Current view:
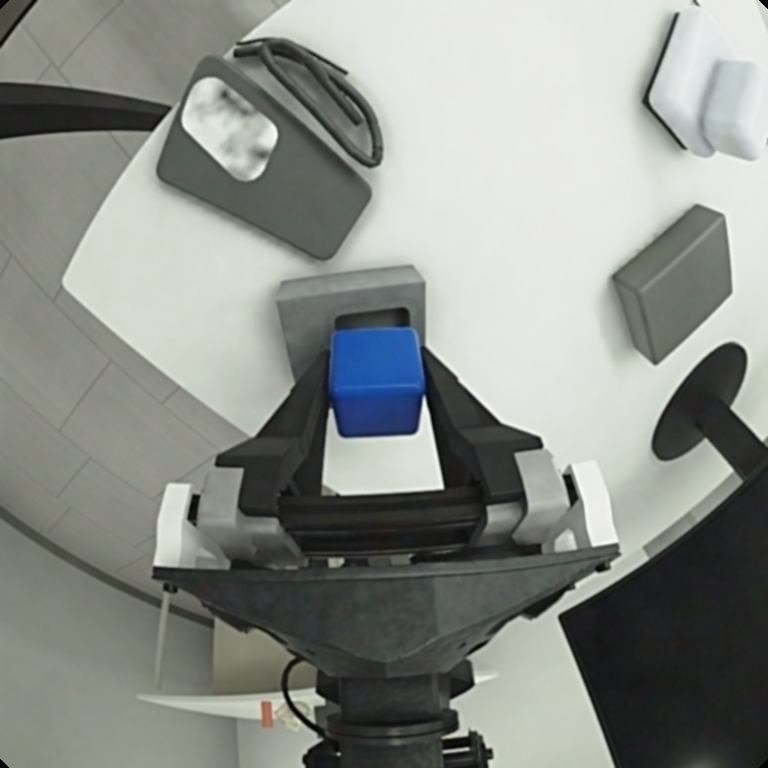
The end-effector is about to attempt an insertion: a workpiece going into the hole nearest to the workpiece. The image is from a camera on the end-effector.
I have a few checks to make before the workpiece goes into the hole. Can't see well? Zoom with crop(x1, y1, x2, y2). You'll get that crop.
crop(270, 260, 460, 450)
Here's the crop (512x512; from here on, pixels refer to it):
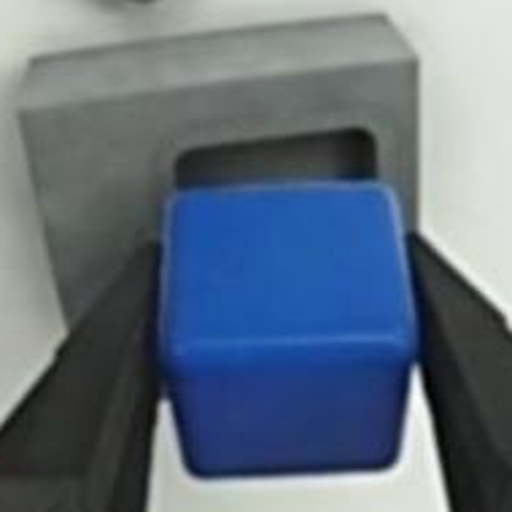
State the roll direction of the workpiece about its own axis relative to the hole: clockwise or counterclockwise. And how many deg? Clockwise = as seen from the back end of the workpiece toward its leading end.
clockwise, 1.4°
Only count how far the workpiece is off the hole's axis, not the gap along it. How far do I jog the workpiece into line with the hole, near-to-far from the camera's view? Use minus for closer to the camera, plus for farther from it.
+4.7 mm
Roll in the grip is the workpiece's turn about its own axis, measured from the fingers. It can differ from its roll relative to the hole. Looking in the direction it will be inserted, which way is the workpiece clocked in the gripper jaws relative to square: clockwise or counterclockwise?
Clockwise
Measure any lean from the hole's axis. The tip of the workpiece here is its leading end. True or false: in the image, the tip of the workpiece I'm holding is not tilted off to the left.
True
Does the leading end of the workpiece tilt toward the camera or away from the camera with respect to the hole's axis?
toward
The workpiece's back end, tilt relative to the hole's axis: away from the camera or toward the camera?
away
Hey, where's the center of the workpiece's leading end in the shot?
(282, 254)
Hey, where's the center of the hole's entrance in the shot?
(281, 226)
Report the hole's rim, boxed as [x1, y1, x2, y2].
[170, 124, 380, 320]
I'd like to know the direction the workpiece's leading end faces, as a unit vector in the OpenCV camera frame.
[-0.05, -0.78, 0.63]
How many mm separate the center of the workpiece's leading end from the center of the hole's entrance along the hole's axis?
18.1 mm
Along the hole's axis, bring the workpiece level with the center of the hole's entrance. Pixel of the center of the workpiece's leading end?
(270, 209)
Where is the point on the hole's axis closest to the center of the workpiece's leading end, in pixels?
(294, 271)
